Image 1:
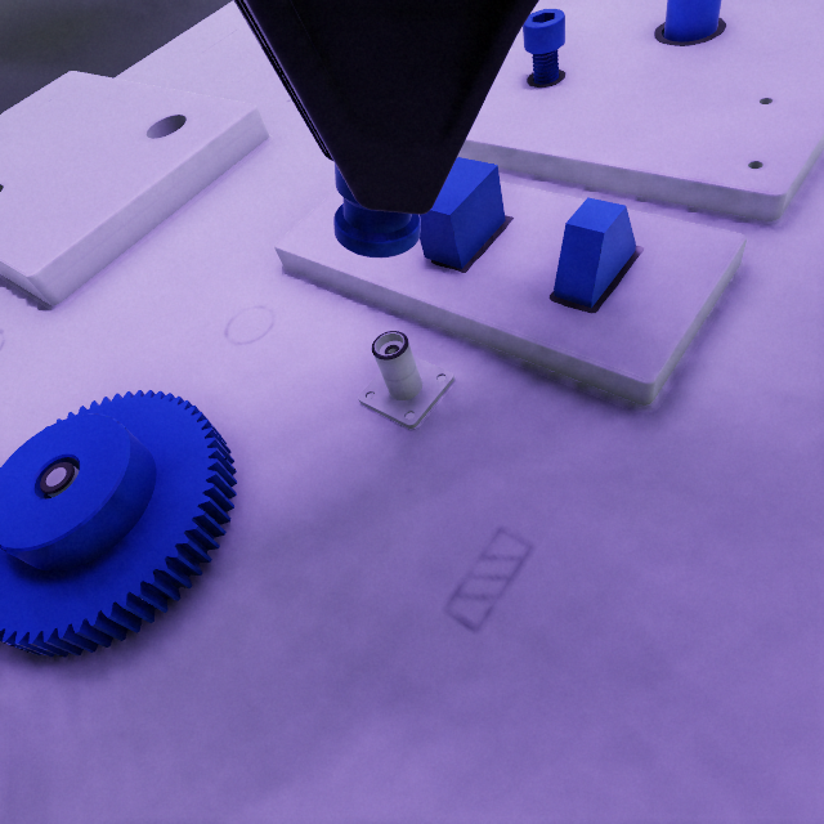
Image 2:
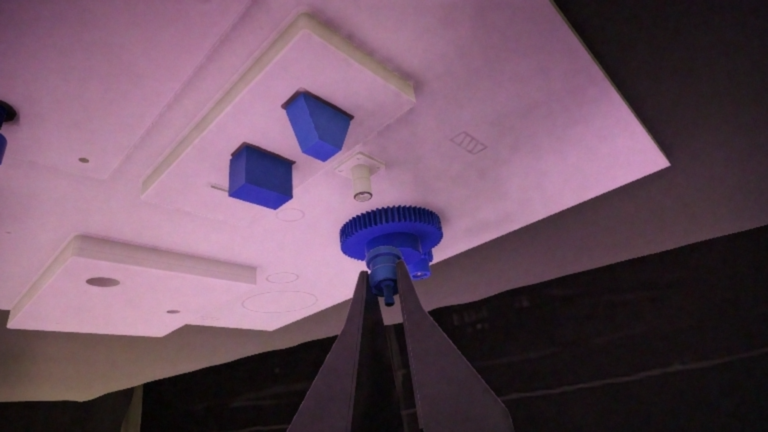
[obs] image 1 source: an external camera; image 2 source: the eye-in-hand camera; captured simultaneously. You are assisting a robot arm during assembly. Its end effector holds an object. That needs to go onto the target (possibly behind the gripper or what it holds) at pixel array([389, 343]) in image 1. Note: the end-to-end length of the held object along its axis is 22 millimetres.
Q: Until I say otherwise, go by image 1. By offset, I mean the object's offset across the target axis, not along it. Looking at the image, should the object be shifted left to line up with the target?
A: Yes

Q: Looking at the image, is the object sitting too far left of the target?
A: No

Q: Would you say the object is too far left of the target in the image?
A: No

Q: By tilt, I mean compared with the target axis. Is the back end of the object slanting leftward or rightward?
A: It slants rightward.

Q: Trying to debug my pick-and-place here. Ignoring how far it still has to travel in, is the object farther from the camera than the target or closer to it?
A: Closer
